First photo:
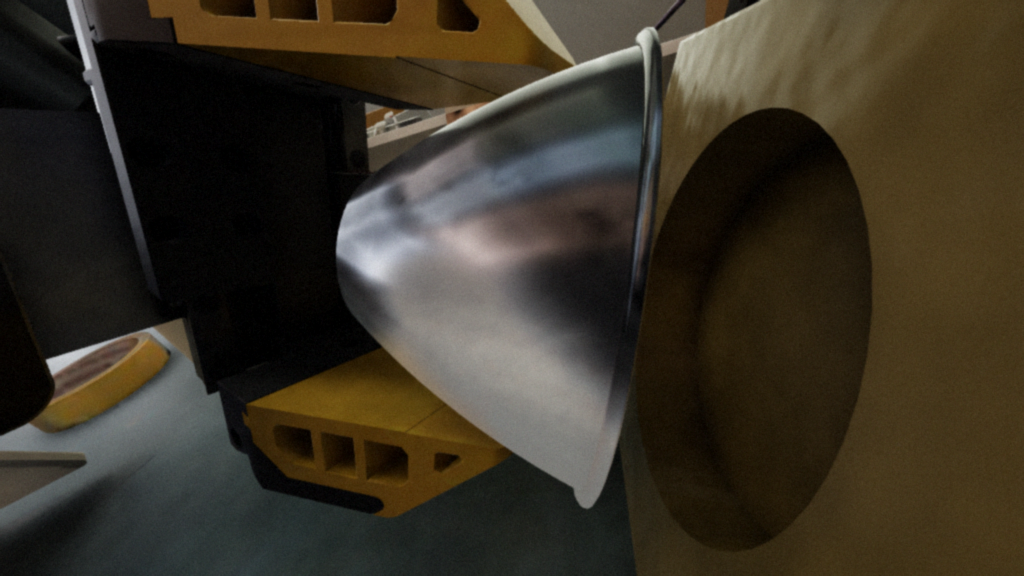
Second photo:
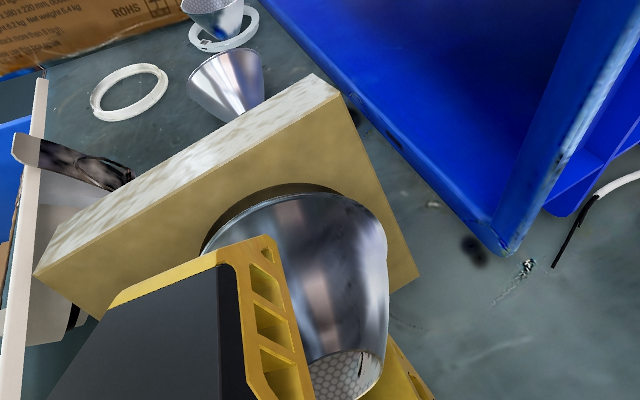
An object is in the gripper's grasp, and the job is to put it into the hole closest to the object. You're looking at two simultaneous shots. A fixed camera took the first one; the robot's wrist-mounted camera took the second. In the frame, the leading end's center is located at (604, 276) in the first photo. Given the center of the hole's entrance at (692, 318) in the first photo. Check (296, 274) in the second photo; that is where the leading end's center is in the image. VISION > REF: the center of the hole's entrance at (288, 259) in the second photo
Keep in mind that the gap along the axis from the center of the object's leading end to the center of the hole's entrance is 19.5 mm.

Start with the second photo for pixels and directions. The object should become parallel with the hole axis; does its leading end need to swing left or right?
Left

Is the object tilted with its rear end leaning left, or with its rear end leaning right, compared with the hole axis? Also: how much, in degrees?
2 degrees left
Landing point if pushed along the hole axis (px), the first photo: (711, 291)
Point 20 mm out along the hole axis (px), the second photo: (300, 290)
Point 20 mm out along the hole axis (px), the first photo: (593, 304)
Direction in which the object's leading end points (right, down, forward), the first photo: [0.98, 0.12, -0.16]

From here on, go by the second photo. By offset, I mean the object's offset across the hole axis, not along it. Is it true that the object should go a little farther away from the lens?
Yes

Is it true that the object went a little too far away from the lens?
No
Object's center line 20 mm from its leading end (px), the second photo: (310, 315)
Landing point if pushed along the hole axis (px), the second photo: (285, 245)

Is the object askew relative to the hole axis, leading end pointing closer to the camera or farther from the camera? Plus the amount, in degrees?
3 degrees closer

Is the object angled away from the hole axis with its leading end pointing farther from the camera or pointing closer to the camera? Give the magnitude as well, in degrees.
3 degrees closer
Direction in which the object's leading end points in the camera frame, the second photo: [-0.29, -0.54, 0.79]

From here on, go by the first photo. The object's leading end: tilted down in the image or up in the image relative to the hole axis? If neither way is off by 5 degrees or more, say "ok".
ok

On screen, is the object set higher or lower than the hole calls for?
higher

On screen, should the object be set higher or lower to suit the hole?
lower
